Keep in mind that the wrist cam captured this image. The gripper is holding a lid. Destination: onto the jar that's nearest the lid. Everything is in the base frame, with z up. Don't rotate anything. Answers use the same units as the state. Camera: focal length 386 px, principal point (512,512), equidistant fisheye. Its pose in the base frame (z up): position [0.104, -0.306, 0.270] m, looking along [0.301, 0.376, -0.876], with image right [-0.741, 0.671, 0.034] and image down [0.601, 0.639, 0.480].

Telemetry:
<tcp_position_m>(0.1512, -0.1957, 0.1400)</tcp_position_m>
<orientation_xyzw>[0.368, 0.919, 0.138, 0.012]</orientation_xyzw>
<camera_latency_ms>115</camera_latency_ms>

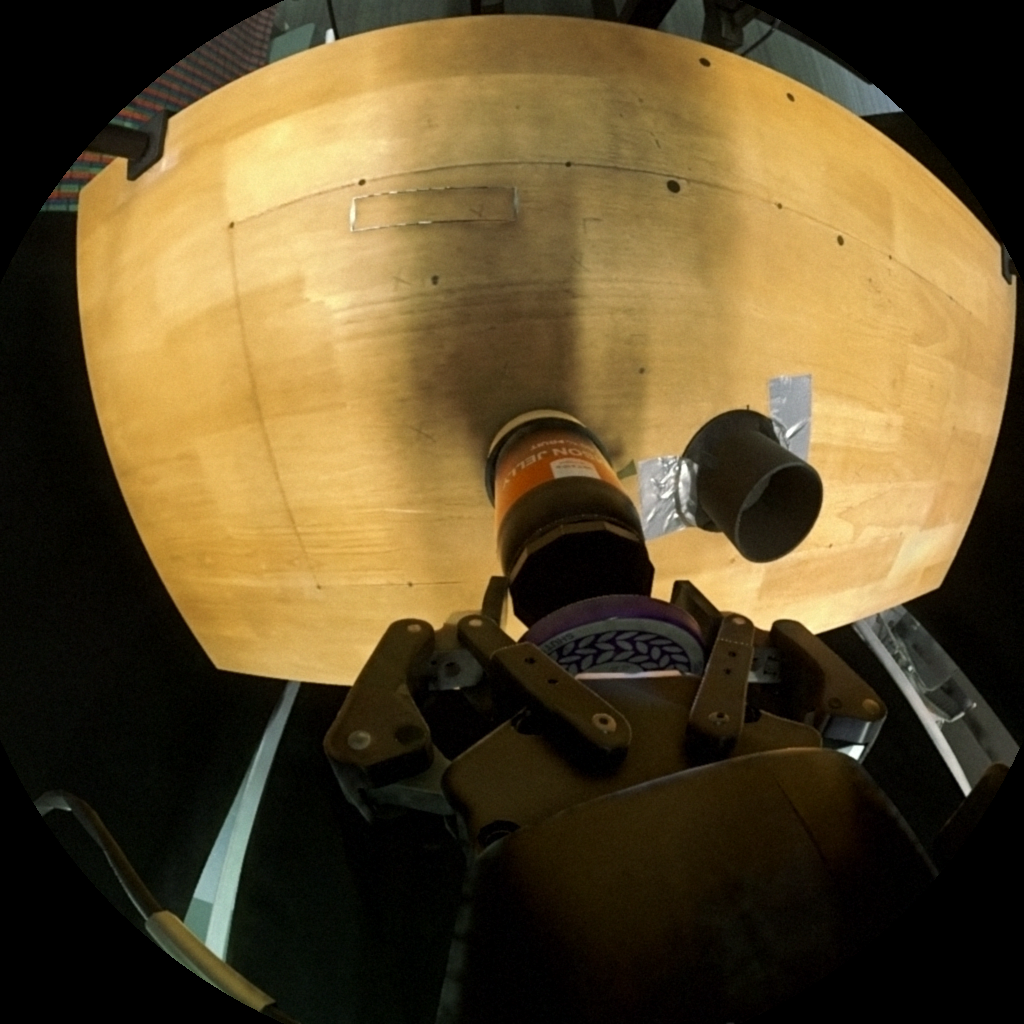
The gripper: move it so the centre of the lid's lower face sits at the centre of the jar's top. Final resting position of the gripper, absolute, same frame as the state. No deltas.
(0.1506, -0.1981, 0.1025)
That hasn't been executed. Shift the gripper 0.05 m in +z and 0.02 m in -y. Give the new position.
(0.1512, -0.2157, 0.1900)
